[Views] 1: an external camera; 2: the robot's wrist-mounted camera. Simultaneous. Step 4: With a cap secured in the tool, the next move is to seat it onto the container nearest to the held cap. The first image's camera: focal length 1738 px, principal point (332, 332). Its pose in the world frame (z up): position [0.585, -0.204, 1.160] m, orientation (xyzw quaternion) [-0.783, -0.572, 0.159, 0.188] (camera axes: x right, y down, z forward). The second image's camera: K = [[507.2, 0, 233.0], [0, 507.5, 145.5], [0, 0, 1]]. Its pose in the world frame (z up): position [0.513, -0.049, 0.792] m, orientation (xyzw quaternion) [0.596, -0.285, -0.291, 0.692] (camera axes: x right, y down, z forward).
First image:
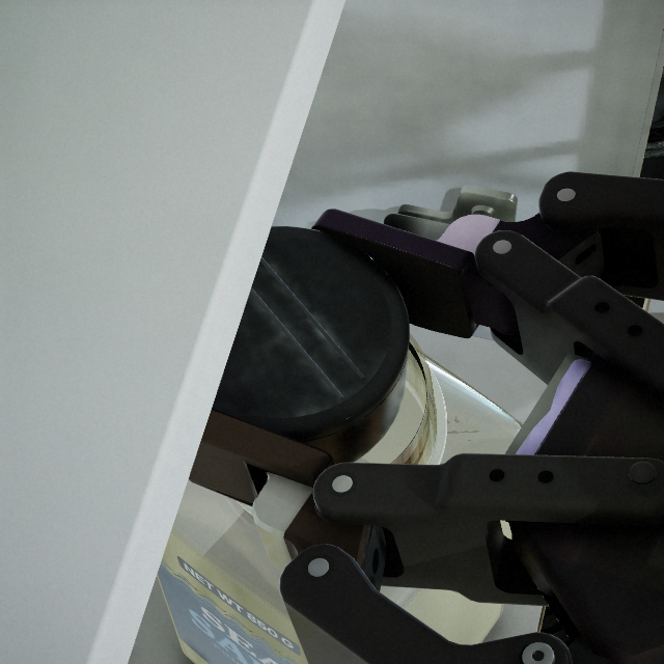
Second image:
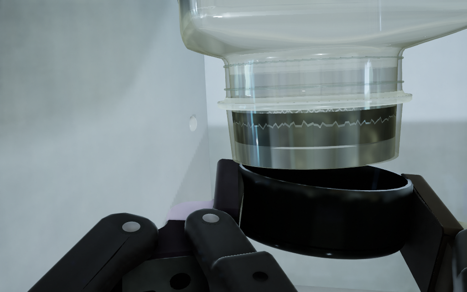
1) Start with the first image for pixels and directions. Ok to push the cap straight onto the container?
Not yet. Swing the cap's back end 4 degrees left and 7 degrees closer to the camera, pivoting on its leading end. Shift the cap 9 mm right and 2 mm closer to the camera. Then slide it straight on.

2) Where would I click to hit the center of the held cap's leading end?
(280, 376)

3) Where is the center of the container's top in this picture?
(323, 391)

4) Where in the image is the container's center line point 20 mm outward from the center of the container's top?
(319, 349)

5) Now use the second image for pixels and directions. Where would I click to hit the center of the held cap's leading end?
(322, 170)

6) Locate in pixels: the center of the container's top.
(313, 155)

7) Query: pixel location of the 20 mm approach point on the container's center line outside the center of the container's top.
(315, 220)

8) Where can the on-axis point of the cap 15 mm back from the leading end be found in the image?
(317, 216)

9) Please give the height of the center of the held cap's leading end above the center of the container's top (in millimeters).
6 mm

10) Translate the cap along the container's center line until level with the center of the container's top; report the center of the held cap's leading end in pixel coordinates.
(322, 150)

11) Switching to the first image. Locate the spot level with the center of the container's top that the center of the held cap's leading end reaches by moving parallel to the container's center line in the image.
(282, 388)
